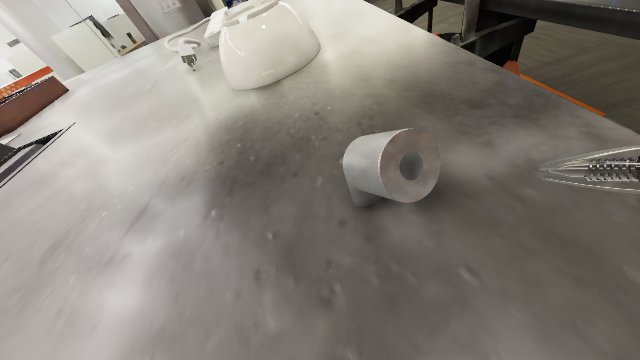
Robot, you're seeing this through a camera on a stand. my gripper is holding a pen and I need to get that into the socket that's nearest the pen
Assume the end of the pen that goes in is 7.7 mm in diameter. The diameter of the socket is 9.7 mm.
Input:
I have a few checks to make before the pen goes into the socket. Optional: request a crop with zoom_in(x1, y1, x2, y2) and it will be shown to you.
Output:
zoom_in(370, 50, 640, 320)
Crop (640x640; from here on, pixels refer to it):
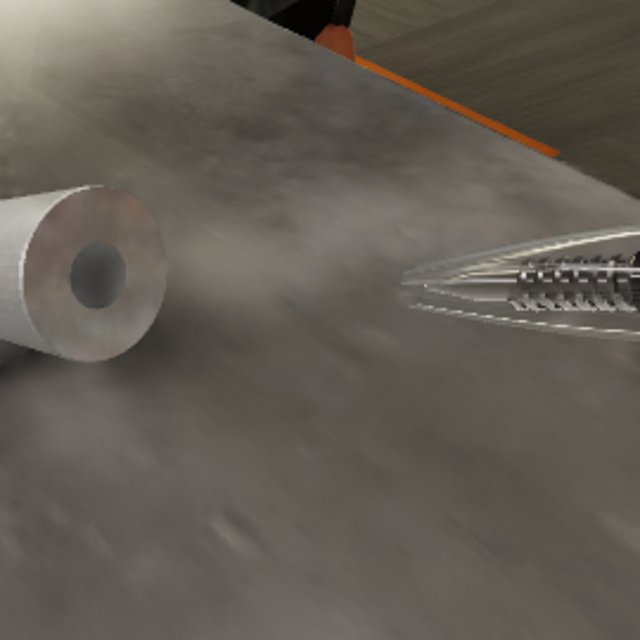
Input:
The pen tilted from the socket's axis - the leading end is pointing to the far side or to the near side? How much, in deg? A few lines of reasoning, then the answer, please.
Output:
If it were straight, the pen would be seen about 62° from end-on
It's seen about 66° from end-on
Its back end leans 66 - 62 = 4° to the far side, so its leading end points to the near side
Answer: Near side, 4°
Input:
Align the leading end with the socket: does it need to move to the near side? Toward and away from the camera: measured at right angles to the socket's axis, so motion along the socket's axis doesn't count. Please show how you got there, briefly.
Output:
Leading end at (413, 286), socket at (98, 275)
Gap along the axis ≈ 35.1 mm
Pushed straight in, it lands at (112, 271)
Its miss has a component of 13.4 px to the far side
Scale that way ≈ 5.72 px/mm
Offset = 13.4 / 5.72 = 2.3 mm
Answer: Yes
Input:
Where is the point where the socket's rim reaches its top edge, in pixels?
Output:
(101, 241)
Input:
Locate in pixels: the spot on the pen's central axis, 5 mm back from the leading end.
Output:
(498, 284)
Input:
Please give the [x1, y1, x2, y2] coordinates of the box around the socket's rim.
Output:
[69, 241, 126, 309]
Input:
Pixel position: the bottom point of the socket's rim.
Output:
(95, 309)
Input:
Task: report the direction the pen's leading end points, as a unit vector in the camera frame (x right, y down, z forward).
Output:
[-0.36, -0.01, 0.93]
